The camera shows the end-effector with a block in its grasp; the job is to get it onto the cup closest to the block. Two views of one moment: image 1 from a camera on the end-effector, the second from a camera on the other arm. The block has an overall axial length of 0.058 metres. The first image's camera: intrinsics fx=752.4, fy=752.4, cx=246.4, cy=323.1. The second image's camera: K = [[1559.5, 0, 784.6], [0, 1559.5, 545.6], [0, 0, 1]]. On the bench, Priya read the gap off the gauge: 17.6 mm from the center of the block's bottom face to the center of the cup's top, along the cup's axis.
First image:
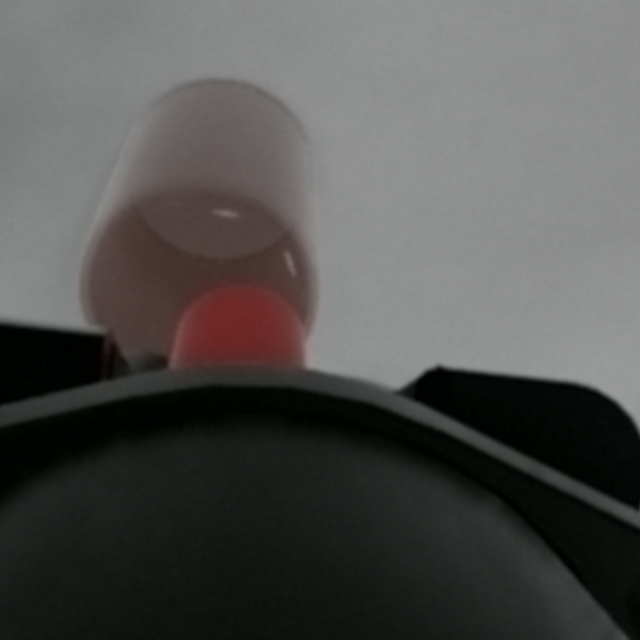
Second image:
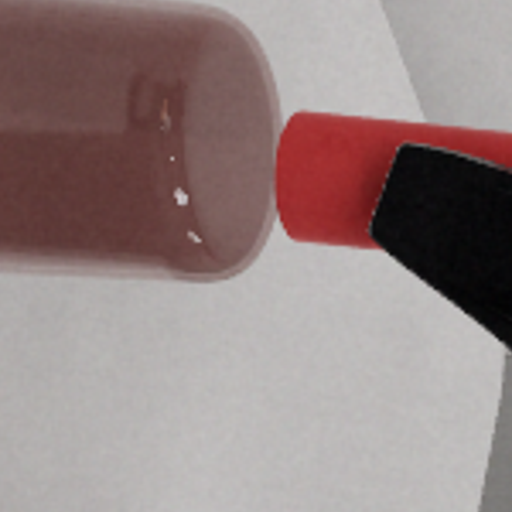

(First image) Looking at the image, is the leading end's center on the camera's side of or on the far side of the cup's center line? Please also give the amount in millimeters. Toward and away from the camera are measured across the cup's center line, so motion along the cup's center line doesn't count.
Camera's side, 3.7 mm
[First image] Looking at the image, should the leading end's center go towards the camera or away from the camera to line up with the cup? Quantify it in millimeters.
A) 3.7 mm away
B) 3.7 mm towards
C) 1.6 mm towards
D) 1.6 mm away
A
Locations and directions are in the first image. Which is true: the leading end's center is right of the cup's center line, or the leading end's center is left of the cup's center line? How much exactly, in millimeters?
Right, 10.9 mm
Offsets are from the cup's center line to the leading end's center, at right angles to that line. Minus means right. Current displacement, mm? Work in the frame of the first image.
-10.9 mm
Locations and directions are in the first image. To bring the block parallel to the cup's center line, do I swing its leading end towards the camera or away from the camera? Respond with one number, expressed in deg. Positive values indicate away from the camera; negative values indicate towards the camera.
-1
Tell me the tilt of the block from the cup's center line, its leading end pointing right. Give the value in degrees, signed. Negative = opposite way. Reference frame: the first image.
0
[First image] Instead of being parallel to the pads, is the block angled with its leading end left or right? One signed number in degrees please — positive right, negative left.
0
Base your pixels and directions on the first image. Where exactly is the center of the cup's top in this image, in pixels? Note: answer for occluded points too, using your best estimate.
[196, 309]
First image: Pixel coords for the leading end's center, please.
[240, 341]
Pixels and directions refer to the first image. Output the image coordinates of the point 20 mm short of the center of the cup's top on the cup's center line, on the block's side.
[189, 355]
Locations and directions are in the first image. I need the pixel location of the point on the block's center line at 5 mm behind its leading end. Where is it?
[240, 353]
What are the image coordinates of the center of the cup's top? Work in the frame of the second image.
[239, 149]
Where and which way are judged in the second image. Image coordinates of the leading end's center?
[298, 176]
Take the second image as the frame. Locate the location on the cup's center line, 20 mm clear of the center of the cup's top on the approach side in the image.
[327, 156]
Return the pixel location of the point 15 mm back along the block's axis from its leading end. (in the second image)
[366, 183]
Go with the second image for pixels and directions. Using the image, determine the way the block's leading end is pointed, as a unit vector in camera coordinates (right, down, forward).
[-0.99, -0.11, 0.05]
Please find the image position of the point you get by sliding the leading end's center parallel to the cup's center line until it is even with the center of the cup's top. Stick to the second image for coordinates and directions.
[219, 170]
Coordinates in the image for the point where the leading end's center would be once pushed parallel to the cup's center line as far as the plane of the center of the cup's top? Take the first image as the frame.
[243, 301]
